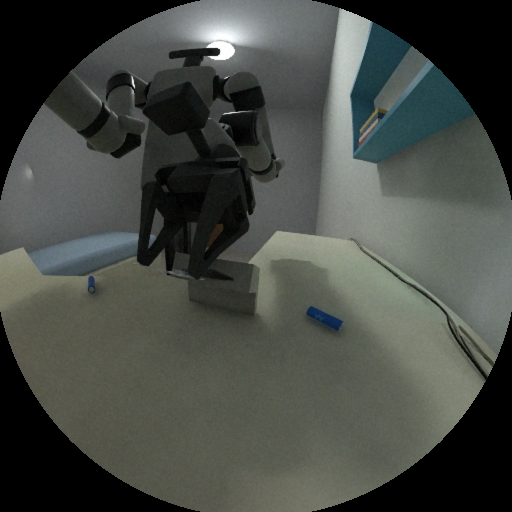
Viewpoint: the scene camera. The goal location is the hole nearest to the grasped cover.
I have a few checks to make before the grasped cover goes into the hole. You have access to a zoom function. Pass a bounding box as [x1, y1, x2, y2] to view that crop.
[140, 190, 290, 340]
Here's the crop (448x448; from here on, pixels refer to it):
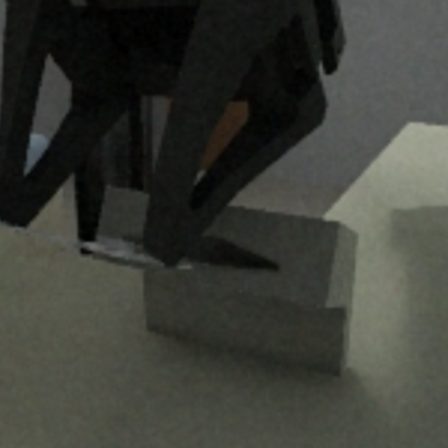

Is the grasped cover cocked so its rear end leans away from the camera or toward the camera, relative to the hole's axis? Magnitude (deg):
0°

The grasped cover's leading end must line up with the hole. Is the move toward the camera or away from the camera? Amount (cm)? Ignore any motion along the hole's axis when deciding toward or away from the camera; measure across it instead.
1.2 cm toward

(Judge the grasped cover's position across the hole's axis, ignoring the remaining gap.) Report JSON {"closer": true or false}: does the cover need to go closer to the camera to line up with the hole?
{"closer": true}
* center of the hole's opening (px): [195, 246]
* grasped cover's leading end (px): [120, 248]
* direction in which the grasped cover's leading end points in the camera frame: [0.17, 0.19, 0.97]
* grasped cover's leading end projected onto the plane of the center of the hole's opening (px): [165, 256]
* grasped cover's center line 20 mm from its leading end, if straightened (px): [81, 241]
